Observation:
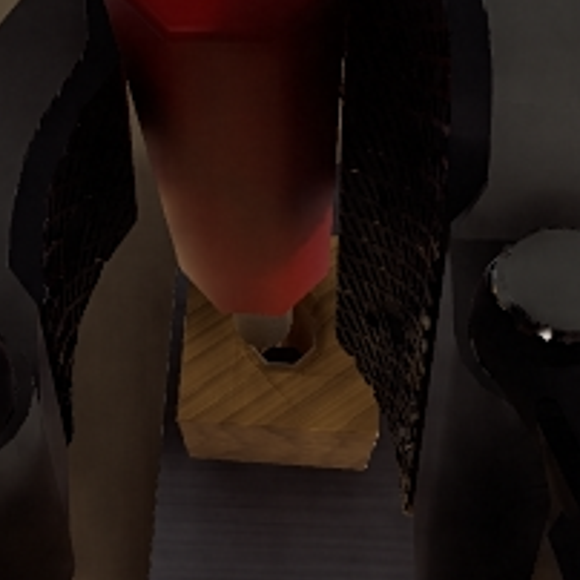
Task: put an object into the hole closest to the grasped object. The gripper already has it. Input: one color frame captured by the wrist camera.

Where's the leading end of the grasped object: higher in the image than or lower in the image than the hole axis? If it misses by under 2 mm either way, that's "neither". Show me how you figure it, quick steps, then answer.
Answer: Leading end at [263, 320], hole at [282, 327]
Gap along the axis ≈ 5.7 mm
Pushed straight in, it lands at [263, 330]
Its miss has a component of 2.8 px toward the bottom of the picture
Scale that way ≈ 6.5 px/mm
Offset = 2.8 / 6.5 = 0.4 mm
So: neither
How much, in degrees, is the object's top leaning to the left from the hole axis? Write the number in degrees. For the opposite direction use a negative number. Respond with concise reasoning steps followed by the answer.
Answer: Leading end at [263, 320]
50 mm back along its center line: [253, 219]
If it were straight, that would be at [259, 214]
The difference has a component of 6.9 px to the left
At about 8.57 px/mm, that's 6.9 / 8.57 = 0.8 mm
Its top leans asin(0.8 / 50) = 1° that way, so its leading end points to the right
So: 1
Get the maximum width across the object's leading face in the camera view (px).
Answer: 57 px
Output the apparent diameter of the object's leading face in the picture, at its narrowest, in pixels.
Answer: 56 px
